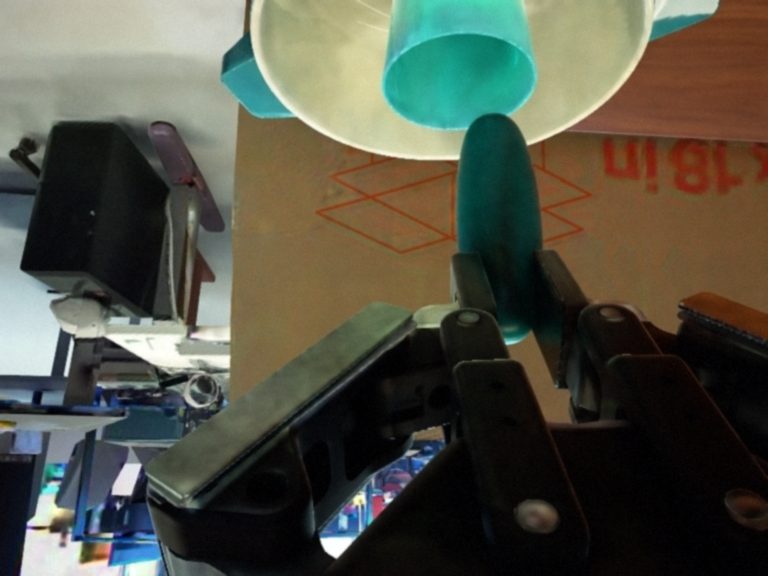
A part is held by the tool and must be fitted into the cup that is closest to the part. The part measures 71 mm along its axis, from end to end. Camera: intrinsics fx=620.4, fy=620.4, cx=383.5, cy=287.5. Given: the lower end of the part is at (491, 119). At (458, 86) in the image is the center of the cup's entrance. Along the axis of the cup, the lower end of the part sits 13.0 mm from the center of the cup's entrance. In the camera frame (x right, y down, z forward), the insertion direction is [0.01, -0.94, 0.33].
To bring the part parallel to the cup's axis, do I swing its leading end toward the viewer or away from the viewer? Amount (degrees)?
Away, 1°

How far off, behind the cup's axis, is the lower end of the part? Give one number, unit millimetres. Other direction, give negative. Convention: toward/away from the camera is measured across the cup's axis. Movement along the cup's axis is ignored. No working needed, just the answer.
0

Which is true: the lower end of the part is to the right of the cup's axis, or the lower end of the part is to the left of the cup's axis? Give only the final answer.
Right

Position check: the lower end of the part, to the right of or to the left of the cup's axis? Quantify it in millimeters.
Right, 10 mm

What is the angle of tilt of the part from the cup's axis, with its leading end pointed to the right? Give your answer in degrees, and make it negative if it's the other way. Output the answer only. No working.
0

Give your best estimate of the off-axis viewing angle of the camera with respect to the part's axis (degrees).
57°

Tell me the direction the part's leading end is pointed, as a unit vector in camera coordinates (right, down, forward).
[0.01, -0.95, 0.32]

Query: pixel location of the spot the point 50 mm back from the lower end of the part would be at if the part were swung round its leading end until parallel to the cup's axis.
(499, 271)

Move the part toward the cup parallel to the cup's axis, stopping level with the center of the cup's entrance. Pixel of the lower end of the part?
(489, 83)
